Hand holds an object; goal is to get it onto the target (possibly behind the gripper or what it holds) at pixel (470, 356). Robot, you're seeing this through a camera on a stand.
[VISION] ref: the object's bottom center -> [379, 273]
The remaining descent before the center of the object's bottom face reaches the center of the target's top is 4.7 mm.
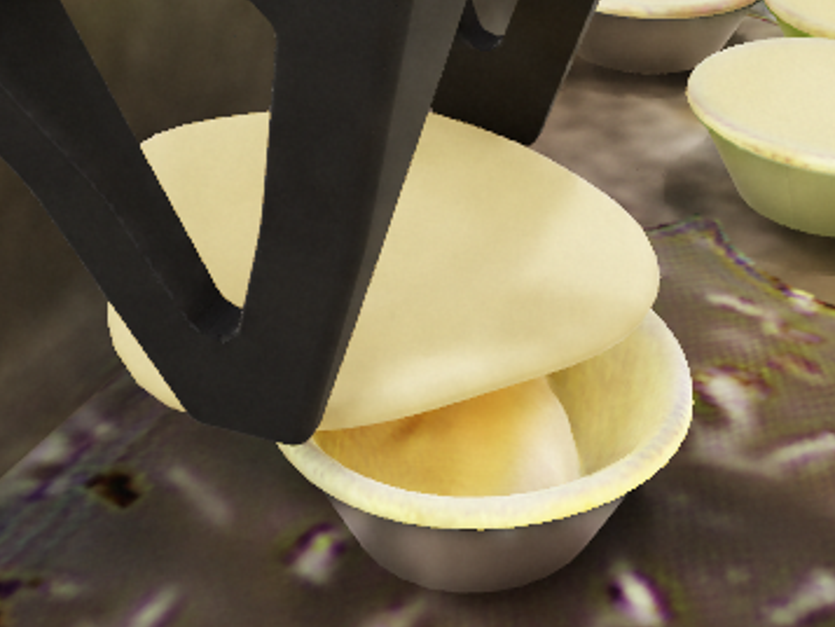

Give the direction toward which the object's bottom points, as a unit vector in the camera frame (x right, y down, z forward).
[0.06, 0.90, 0.42]

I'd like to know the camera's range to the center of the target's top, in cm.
18.5 cm

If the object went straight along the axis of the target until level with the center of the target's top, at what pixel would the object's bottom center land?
[380, 305]

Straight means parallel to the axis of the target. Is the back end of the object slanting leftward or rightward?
It slants leftward.

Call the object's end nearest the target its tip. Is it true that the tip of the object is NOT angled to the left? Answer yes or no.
yes

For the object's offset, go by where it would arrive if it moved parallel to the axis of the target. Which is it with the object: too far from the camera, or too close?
Too far from the camera, 11.3 mm.

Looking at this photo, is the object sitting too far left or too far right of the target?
It's sitting too far left.

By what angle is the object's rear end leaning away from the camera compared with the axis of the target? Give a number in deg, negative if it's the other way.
0
